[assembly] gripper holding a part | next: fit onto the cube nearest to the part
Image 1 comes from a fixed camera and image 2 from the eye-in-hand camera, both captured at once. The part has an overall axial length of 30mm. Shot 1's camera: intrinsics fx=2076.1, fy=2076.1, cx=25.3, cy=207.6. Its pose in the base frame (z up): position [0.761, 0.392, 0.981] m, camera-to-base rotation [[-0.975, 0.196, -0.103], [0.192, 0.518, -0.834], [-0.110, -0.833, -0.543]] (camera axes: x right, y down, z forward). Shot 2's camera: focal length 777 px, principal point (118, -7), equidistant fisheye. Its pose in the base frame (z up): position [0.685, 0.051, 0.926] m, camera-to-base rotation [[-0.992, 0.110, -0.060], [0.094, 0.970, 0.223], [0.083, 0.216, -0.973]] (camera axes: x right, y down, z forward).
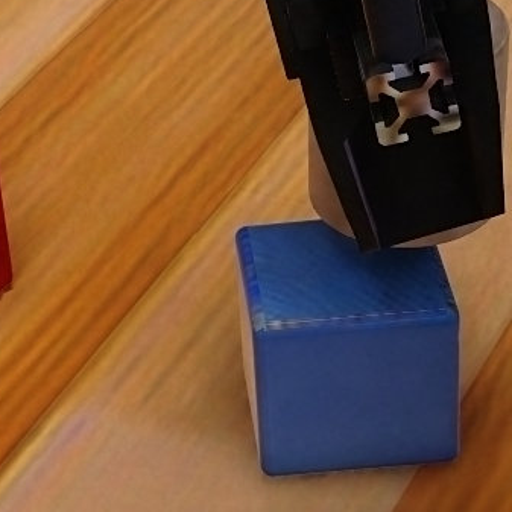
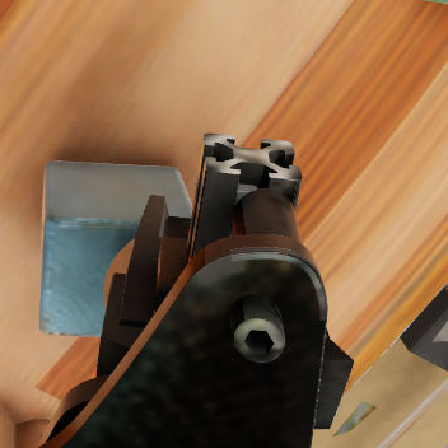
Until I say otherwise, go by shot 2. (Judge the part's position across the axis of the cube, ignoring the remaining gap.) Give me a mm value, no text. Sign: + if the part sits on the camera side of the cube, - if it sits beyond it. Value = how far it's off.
2.7
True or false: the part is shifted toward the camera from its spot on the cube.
True
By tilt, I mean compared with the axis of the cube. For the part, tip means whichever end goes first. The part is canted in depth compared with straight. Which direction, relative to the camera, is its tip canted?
Toward the camera
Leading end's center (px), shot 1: (404, 194)
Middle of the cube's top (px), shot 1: (342, 265)
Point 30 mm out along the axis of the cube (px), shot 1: (337, 97)
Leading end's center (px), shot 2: (179, 284)
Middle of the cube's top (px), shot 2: (118, 285)
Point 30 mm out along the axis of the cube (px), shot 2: (133, 381)
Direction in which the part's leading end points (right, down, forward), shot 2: [-0.10, -0.24, 0.96]
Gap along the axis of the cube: 0.0080 m
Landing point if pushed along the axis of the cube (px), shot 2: (173, 262)
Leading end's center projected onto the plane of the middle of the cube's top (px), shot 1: (404, 237)
